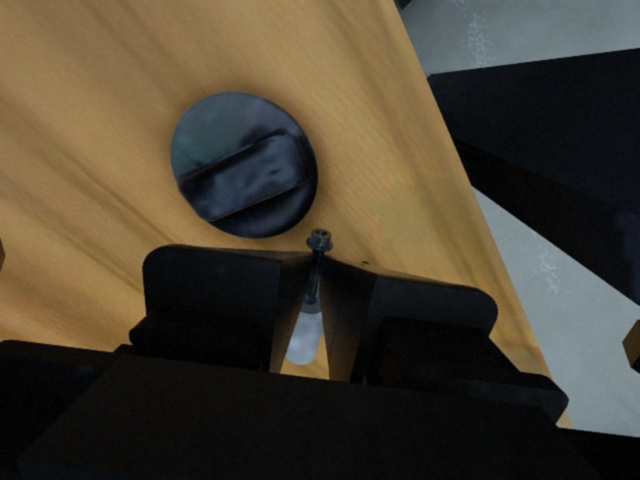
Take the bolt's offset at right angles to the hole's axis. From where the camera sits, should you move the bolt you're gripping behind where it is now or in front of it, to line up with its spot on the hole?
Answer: In front
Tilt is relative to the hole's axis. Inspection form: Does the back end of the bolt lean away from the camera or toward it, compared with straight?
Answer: The back end leans 3.6° away from the camera.
